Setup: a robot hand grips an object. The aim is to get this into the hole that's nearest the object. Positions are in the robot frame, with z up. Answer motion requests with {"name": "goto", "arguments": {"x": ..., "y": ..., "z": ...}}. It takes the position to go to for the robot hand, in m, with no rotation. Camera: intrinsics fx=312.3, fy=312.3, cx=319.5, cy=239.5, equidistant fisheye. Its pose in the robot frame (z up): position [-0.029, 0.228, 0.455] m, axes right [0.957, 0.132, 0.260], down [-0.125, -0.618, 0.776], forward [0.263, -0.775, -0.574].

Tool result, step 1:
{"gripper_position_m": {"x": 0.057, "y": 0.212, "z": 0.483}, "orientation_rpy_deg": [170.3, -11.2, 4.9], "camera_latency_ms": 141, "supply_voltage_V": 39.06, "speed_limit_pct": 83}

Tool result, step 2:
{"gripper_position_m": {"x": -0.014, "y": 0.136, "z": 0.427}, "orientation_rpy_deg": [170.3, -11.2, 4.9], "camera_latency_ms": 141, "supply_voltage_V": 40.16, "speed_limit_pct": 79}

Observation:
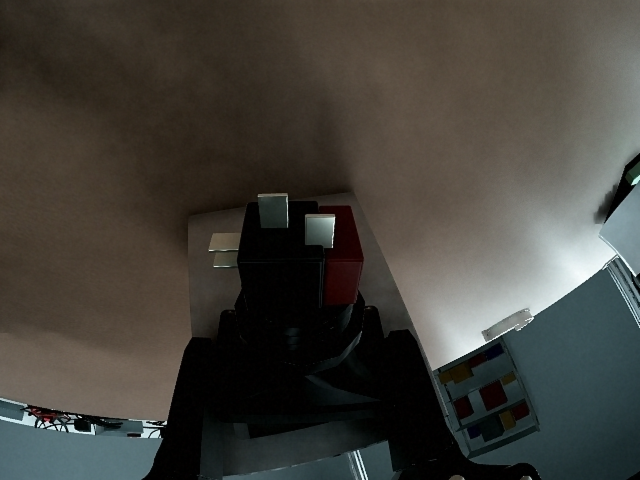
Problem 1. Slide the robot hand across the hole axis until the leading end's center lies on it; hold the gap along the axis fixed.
{"name": "goto", "arguments": {"x": -0.014, "y": 0.136, "z": 0.427}}
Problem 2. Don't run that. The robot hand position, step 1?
{"x": 0.057, "y": 0.212, "z": 0.483}
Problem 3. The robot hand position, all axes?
{"x": -0.014, "y": 0.136, "z": 0.427}
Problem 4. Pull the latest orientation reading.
[170.3, -11.2, 4.9]
